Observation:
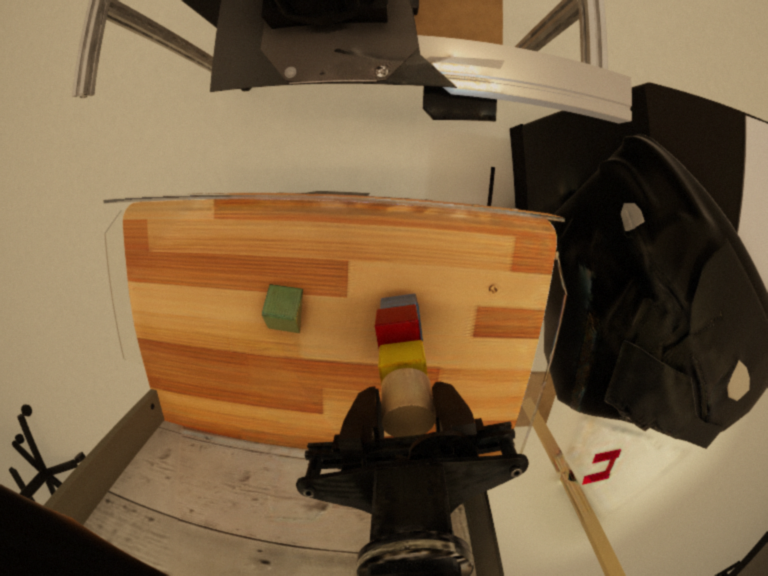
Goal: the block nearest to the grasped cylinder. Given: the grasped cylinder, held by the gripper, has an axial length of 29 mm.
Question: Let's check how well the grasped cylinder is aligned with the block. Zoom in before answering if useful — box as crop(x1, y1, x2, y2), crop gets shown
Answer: crop(350, 330, 460, 440)
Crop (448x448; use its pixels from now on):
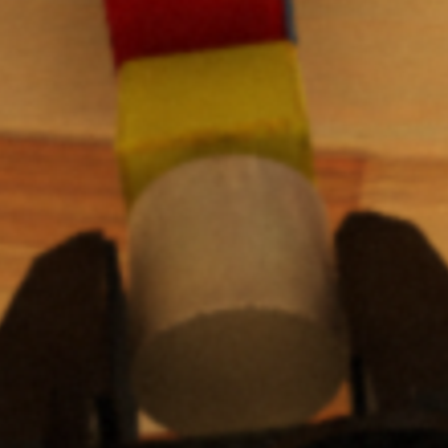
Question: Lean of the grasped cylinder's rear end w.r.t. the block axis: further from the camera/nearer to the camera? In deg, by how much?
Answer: Further, 13°
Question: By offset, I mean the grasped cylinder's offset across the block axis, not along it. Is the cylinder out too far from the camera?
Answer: No
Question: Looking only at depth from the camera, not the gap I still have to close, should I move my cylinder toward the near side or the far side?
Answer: Toward the far side.
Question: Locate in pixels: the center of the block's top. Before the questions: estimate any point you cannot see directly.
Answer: [224, 217]
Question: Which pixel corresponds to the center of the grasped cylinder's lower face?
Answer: [228, 225]
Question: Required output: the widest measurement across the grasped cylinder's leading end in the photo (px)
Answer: 200 px
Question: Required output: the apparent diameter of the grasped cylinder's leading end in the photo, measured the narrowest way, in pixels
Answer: 139 px
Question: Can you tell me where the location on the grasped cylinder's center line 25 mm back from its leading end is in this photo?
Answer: [237, 356]
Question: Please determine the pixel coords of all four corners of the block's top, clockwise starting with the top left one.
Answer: [114, 147], [308, 120], [328, 281], [145, 306]
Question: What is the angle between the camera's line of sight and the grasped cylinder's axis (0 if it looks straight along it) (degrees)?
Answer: 45°
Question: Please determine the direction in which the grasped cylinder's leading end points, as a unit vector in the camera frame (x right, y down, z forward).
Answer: [0.00, -0.49, 0.87]
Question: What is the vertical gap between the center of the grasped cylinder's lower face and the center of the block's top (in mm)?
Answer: 6.9 mm
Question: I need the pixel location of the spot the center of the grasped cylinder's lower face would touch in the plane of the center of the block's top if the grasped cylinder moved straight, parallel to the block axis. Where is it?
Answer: [226, 201]
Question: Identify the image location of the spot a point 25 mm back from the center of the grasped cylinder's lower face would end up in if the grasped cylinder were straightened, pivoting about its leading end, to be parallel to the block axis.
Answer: [235, 326]
